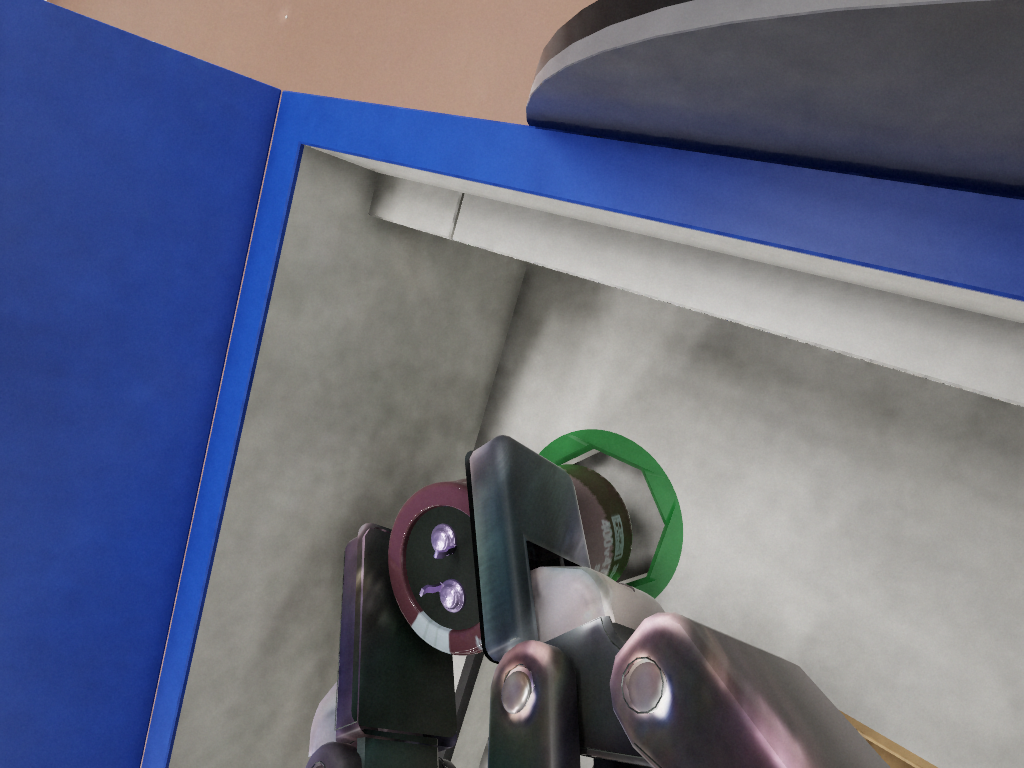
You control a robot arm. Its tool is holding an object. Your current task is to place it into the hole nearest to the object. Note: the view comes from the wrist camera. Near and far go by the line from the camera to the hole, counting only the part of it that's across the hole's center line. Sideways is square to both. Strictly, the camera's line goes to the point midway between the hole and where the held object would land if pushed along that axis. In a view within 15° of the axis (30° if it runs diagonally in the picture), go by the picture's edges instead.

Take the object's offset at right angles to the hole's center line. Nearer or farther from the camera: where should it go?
nearer
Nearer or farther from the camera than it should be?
farther
